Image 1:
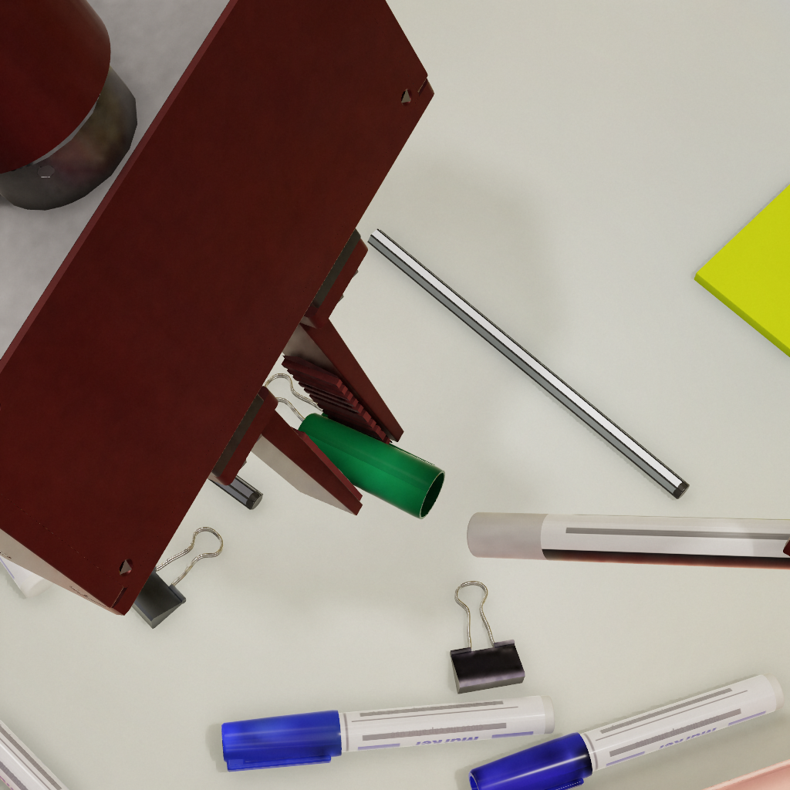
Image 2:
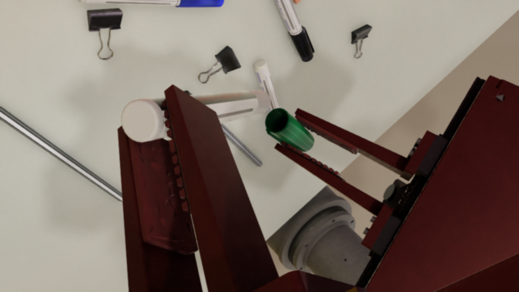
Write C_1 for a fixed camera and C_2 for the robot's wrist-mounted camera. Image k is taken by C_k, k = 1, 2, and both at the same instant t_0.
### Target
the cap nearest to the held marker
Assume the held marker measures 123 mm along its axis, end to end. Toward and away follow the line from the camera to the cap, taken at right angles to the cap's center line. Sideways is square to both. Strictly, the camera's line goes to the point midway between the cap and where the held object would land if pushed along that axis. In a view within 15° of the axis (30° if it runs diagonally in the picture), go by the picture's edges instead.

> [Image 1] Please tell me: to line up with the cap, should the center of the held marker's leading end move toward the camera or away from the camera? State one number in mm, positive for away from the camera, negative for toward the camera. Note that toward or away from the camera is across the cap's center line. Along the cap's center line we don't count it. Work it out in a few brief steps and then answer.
Image 1: leading end at (475, 534), cap at (432, 495)
Image 2: leading end at (260, 101), cap at (276, 120)
Let g be the gap along the axis, d the offset away from image 1's camera, and s the offset downward in image 1
s ≈ 4.8 mm
In image 1 it looks 16.5 mm out along the axis: 0.98 g + 0.22 d = 16.5
In image 2 it looks 14.3 mm out along the axis: 0.56 g + 0.77 d + 0.3 s = 14.3
Solving: g = 15.6 mm, d = 5.3 mm
Answer: -5.3
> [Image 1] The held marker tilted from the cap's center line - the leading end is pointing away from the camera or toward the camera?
Away
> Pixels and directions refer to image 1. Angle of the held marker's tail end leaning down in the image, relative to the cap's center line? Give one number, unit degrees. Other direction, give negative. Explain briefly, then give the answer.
Leading end at (475, 534)
50 mm back along its center line: (635, 539)
If it were straight, that would be at (630, 610)
The difference has a component of 64.9 px up in the image
At about 3.53 px/mm, that's 64.9 / 3.53 = 18.4 mm
Its tail end leans asin(18.4 / 50) = 22° that way, so its leading end points down in the image
Answer: -22
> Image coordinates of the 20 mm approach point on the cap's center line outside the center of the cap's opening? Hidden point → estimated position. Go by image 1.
(492, 524)
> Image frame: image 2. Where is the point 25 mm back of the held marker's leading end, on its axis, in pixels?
(245, 103)
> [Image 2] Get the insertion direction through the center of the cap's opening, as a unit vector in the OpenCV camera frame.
[0.47, 0.29, 0.83]
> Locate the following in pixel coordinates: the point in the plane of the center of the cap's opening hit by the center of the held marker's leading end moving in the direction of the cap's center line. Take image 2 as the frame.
(272, 111)
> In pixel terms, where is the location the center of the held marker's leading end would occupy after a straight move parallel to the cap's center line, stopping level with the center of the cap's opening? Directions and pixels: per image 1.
(428, 511)
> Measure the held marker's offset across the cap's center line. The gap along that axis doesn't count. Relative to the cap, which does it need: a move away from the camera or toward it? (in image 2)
toward
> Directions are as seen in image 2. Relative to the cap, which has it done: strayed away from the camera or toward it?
away
